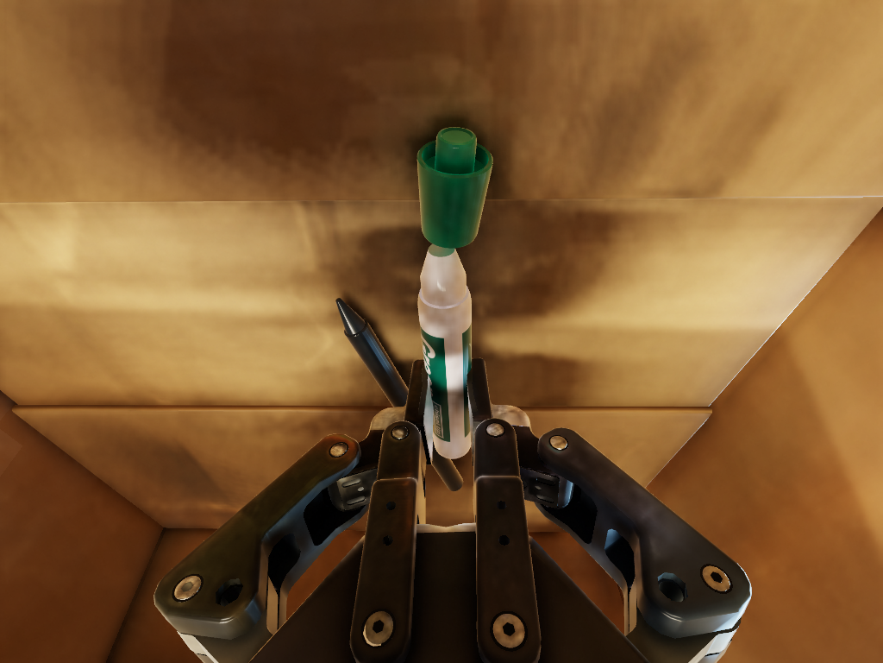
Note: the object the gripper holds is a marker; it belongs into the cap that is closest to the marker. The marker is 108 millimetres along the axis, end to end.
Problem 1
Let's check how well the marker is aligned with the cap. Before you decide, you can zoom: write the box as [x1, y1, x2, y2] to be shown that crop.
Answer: [360, 170, 520, 330]
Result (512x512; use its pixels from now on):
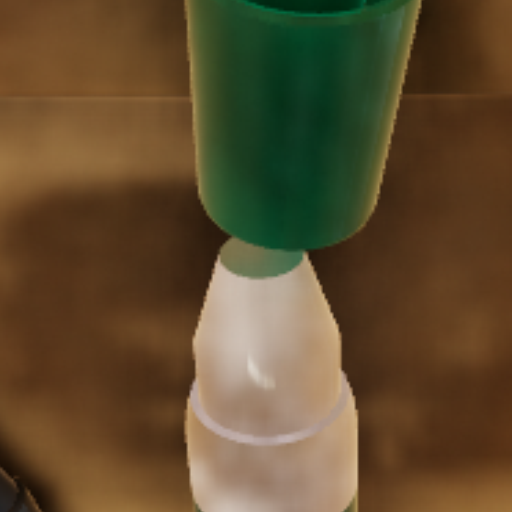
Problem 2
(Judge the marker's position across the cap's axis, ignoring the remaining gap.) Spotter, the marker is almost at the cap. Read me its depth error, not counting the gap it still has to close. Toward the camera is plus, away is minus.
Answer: +1.8 mm
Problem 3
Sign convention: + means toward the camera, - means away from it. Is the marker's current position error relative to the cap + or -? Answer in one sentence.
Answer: The error is +.
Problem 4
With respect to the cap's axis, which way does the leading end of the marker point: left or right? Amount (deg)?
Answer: left, 6 deg
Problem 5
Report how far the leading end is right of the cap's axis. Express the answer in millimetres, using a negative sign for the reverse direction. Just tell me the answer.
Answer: -2.0
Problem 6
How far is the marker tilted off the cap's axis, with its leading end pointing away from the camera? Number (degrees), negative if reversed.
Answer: 5
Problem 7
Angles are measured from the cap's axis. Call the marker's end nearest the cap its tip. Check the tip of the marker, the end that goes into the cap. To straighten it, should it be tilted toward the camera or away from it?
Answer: Toward the camera
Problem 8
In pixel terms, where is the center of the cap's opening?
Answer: (287, 195)
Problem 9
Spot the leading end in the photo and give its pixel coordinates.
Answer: (261, 253)
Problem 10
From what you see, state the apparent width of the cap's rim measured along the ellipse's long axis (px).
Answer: 161 px
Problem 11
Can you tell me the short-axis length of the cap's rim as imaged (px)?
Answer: 99 px
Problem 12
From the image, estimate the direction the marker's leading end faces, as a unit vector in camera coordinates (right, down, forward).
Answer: [-0.05, -0.71, -0.70]
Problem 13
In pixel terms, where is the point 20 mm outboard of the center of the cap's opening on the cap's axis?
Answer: (275, 357)
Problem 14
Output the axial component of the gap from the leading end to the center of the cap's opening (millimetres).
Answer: 5.5 mm
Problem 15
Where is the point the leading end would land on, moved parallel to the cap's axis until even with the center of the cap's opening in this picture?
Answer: (264, 205)
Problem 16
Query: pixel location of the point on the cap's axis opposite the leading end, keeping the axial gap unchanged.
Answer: (283, 243)
